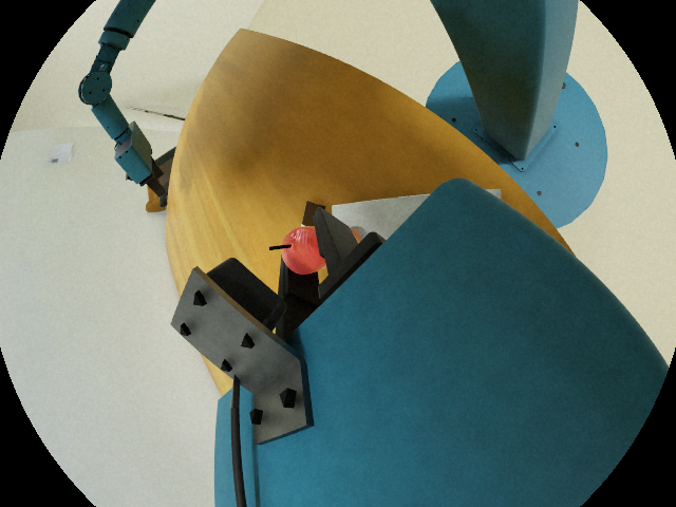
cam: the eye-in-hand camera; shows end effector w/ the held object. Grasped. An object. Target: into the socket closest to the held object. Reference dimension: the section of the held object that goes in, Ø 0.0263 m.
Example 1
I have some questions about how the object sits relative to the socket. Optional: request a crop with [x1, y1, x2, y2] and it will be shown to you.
[220, 140, 400, 320]
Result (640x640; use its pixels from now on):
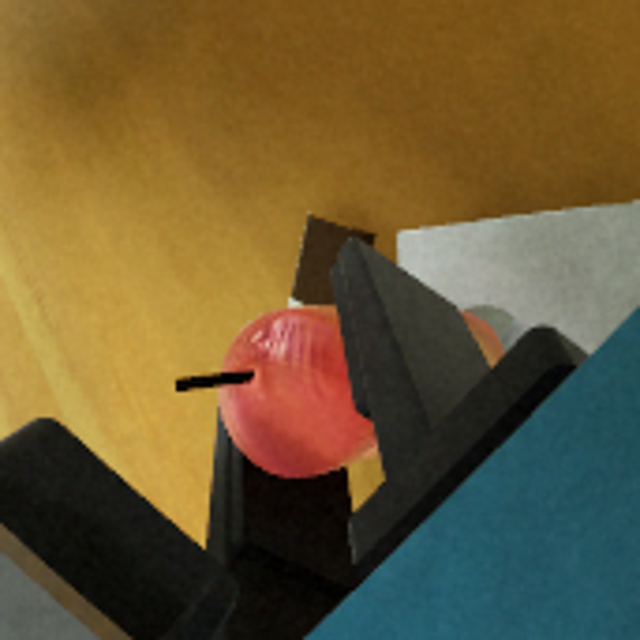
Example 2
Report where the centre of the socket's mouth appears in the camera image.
(483, 365)
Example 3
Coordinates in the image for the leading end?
(452, 367)
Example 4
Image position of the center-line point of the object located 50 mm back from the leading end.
(349, 383)
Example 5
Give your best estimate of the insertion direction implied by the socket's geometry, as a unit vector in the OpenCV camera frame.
[0.62, -0.09, 0.78]
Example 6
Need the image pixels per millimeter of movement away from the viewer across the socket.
3.7
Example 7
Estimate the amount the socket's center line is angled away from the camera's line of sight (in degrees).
34 deg
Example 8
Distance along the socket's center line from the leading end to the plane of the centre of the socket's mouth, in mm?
3.4 mm
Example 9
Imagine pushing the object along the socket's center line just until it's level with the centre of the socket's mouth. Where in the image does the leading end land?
(461, 366)
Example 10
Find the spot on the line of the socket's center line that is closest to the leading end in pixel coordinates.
(474, 366)
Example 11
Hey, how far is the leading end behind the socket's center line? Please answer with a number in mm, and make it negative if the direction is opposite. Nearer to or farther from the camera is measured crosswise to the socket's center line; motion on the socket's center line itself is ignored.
6.2
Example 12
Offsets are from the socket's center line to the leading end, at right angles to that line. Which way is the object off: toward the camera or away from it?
Away from the camera, 6.2 mm.
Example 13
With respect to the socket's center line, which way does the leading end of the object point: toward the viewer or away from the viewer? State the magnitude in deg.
away, 15 deg
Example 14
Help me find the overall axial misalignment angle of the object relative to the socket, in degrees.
15 deg
